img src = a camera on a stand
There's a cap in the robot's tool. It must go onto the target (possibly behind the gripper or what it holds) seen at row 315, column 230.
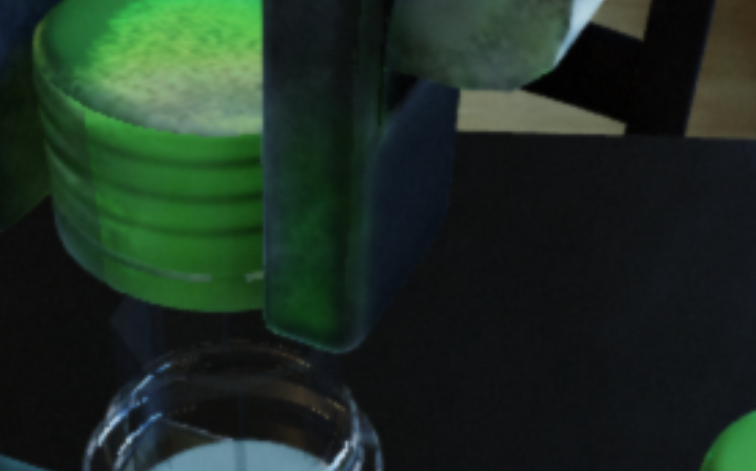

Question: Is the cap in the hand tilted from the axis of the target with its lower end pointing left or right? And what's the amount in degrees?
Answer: right, 1 degree
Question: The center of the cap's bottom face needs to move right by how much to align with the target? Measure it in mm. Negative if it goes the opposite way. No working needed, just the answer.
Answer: 0
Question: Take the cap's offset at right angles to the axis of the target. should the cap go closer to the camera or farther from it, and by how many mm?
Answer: farther from the camera, 2 mm
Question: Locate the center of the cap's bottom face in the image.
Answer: [221, 216]
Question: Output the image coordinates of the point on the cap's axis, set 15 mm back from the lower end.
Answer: [211, 66]
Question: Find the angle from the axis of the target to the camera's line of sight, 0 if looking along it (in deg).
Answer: 49 degrees
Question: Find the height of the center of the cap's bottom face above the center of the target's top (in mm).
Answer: 13 mm
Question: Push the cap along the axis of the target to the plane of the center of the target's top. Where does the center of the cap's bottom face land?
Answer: [227, 329]
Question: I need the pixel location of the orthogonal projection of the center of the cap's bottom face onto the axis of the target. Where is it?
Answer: [224, 202]
